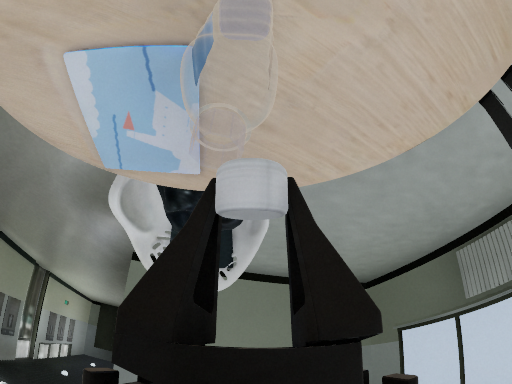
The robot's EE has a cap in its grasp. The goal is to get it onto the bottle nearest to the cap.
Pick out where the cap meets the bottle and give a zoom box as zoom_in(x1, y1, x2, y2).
zoom_in(180, 70, 390, 280)
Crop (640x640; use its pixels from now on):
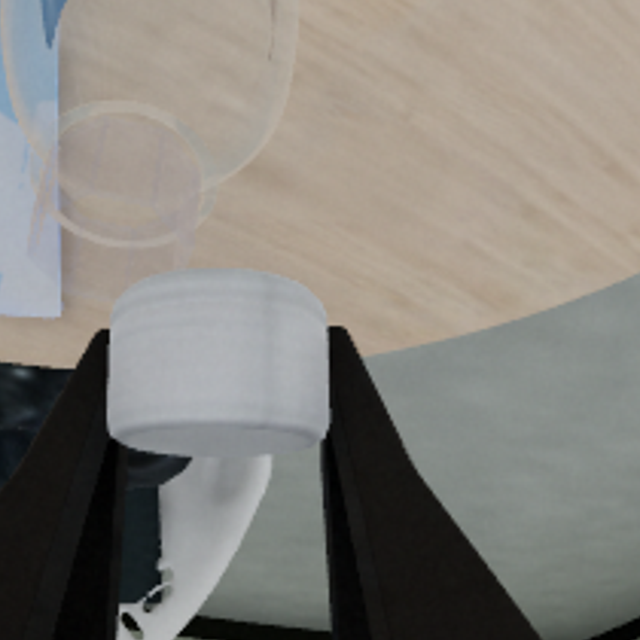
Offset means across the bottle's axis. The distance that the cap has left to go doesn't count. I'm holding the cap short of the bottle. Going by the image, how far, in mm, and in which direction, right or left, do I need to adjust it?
17.9 mm, left
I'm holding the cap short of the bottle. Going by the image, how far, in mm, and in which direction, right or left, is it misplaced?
17.9 mm, right
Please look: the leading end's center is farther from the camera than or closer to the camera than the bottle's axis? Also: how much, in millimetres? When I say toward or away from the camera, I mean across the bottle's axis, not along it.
0.6 mm farther
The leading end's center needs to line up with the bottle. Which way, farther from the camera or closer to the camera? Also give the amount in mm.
0.6 mm closer
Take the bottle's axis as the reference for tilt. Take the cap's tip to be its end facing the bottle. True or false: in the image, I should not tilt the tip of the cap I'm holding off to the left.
True
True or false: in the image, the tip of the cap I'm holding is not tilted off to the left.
False
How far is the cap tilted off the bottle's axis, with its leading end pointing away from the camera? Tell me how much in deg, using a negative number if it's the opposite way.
-20
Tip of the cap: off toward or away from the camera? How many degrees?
Toward, 20°
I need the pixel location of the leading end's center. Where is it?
(219, 301)
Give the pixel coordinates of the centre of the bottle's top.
(108, 250)
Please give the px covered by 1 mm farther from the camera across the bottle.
4.3
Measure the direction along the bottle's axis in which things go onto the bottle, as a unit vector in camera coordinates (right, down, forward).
[0.03, -0.83, 0.56]
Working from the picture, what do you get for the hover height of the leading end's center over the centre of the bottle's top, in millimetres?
7.2
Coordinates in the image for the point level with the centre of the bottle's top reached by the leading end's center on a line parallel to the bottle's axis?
(221, 266)
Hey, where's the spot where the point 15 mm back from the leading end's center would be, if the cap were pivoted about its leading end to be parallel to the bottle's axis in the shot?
(214, 384)
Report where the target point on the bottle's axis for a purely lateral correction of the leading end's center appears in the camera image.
(101, 286)
